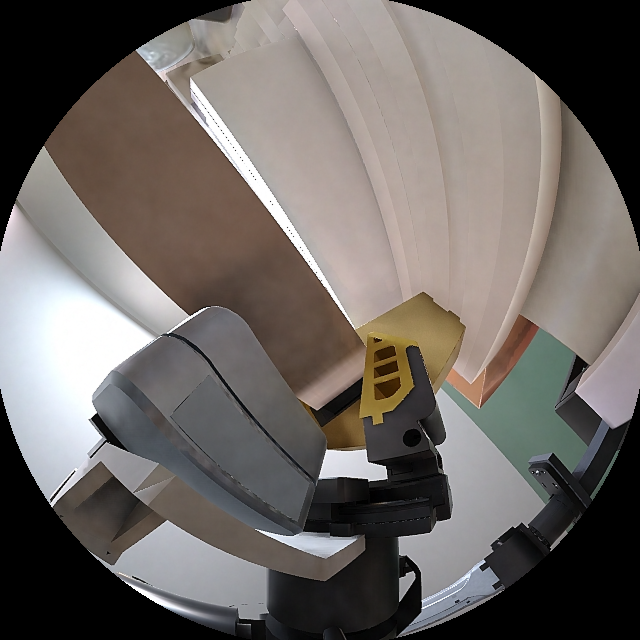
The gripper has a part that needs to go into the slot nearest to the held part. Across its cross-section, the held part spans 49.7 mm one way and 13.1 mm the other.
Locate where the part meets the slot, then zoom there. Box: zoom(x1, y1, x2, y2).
zoom(30, 110, 410, 490)
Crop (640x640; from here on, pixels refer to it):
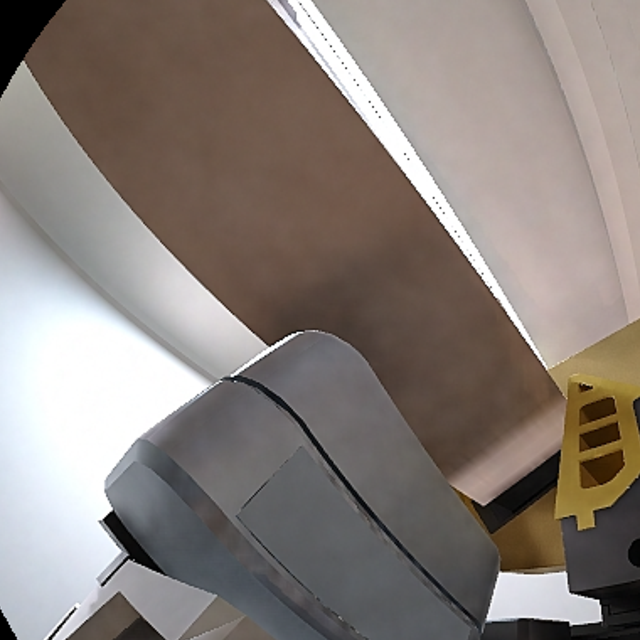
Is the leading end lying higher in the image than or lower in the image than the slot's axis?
higher
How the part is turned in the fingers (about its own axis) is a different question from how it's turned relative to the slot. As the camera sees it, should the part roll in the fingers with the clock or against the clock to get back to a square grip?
with the clock
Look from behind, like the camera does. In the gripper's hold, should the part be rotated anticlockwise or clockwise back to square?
It should be rotated clockwise by 26 degrees.
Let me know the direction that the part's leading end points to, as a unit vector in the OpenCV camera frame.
[0.51, 0.61, 0.61]
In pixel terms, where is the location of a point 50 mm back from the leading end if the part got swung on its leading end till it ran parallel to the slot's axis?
(470, 403)
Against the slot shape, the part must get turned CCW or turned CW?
CCW
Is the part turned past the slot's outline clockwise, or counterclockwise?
clockwise
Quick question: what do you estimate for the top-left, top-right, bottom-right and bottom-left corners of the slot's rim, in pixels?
(482, 496), (580, 417), (603, 442), (499, 524)
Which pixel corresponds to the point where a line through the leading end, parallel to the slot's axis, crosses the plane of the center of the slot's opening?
(530, 460)
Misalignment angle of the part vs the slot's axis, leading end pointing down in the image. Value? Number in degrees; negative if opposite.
9
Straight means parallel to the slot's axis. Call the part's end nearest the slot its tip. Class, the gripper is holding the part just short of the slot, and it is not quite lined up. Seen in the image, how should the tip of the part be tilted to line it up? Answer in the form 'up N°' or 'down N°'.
up 9°
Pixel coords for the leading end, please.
(527, 457)
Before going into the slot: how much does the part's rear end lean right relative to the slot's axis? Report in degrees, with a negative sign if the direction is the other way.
-7
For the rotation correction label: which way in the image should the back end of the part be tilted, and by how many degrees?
Right, 7°
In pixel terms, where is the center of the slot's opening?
(541, 471)
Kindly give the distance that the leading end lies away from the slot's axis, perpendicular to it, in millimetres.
7 mm
